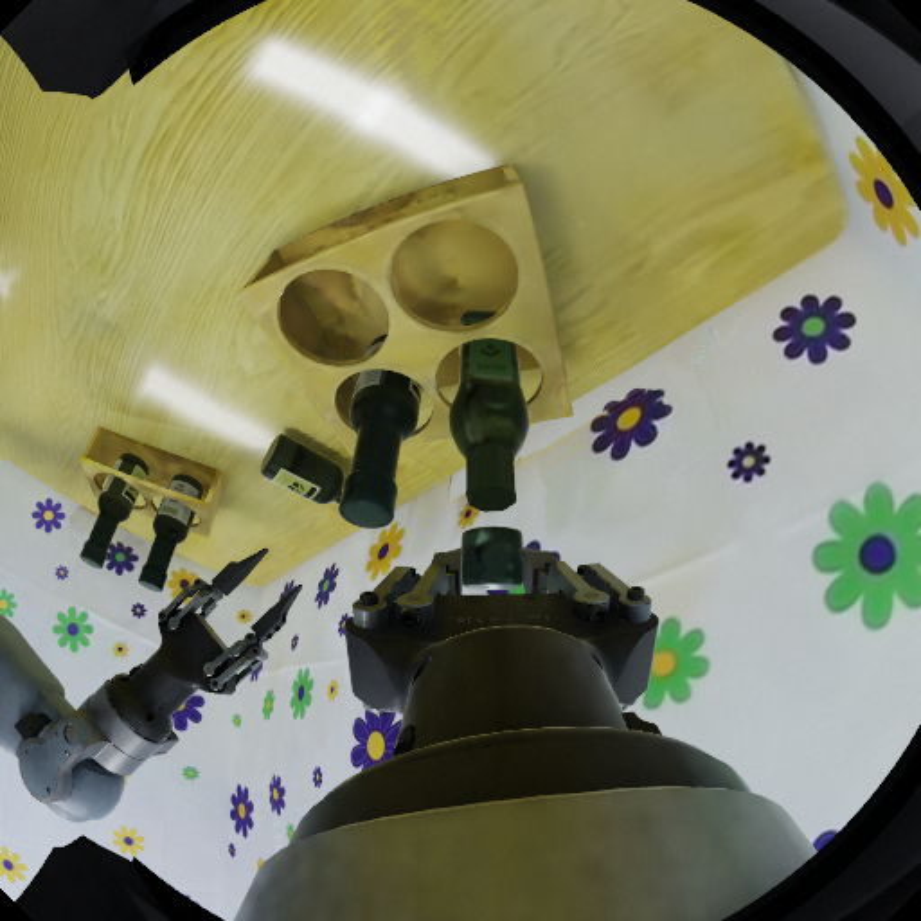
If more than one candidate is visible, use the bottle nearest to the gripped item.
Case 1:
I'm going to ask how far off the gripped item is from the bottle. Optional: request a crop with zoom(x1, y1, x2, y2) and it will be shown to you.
zoom(420, 430, 600, 610)
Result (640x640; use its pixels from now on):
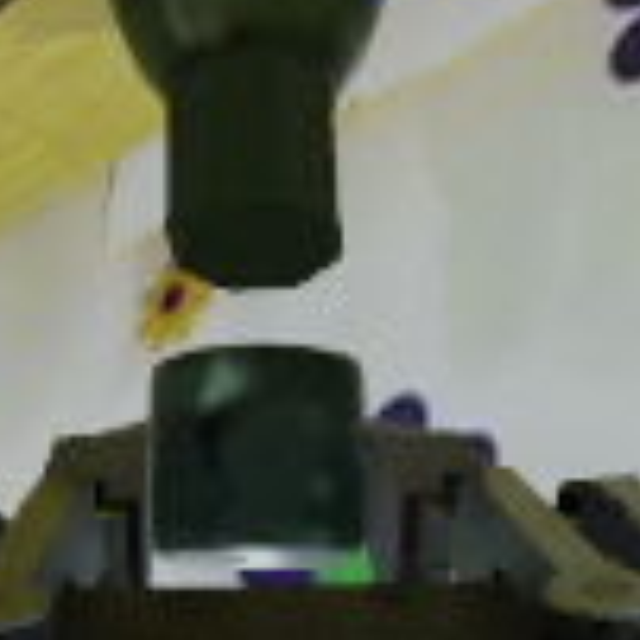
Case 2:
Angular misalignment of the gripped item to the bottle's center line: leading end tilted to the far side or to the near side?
near side
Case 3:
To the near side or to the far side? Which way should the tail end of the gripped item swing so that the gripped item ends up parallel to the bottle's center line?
near side
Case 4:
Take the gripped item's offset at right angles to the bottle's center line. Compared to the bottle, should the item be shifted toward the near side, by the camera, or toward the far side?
Toward the near side, 15 mm.
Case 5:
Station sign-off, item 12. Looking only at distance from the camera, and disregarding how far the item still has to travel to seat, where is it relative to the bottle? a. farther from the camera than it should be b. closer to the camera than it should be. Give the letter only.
a
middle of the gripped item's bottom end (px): (256, 364)
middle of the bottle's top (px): (256, 244)
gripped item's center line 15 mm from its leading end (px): (257, 465)
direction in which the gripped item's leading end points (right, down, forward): [0.01, -0.92, 0.40]
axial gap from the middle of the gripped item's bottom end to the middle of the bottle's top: 11 mm
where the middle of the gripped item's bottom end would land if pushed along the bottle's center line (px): (255, 301)
